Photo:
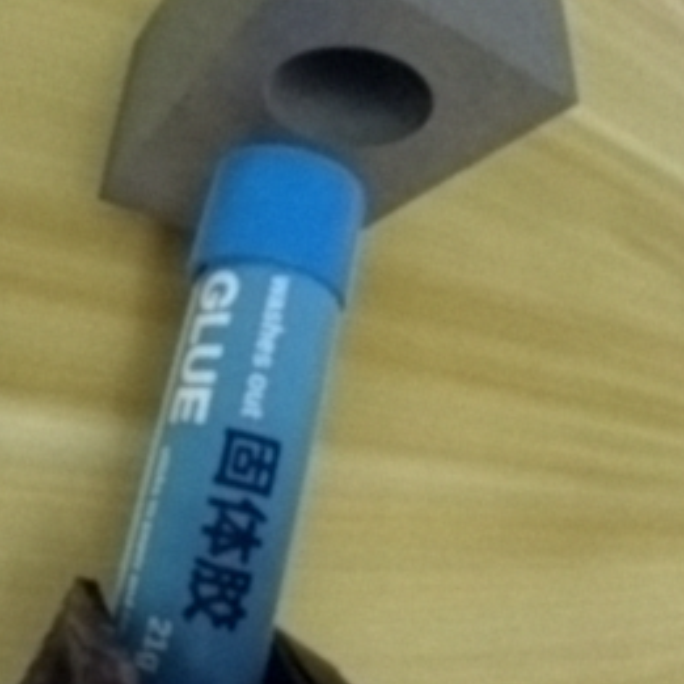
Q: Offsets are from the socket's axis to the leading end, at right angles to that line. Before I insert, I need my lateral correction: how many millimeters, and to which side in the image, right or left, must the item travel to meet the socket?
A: 8.9 mm, right
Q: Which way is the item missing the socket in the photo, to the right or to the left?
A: It's missing it to the left.
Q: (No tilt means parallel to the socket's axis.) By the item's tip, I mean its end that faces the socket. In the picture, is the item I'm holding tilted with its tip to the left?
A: No
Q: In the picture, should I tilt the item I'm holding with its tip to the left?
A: Yes
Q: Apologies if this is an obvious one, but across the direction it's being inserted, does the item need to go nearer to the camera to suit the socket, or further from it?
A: nearer
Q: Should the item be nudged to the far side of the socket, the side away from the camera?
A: No
